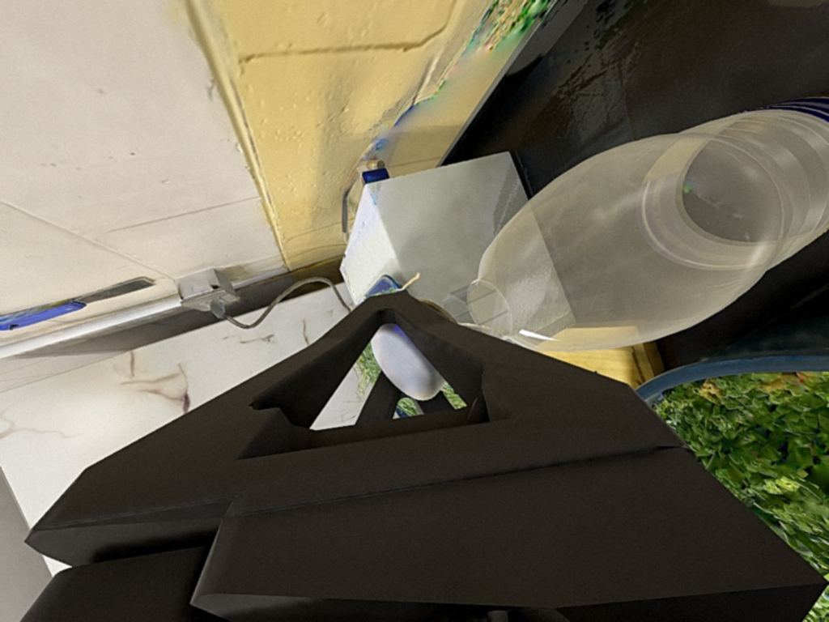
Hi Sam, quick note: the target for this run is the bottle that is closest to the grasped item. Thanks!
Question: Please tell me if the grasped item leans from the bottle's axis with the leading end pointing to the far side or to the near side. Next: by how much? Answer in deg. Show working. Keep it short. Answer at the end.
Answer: If it were straight, the grasped item would be seen about 69° from end-on
It's seen about 55° from end-on
Its tail end leans 69 - 55 = 14° to the near side, so its leading end points to the far side
=> 14° to the far side
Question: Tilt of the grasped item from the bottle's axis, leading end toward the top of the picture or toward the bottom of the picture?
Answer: up
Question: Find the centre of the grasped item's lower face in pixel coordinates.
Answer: (432, 337)
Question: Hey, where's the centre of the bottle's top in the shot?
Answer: (459, 324)
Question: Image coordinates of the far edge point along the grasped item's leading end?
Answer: (413, 349)
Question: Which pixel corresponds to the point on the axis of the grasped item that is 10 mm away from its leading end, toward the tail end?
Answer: (415, 352)
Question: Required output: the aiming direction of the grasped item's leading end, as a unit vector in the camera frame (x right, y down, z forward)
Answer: [0.66, -0.48, 0.58]
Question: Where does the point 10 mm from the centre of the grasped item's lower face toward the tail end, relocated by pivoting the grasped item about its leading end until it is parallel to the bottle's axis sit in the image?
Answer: (409, 348)
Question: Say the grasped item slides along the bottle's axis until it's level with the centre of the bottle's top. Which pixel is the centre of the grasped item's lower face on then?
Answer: (459, 324)
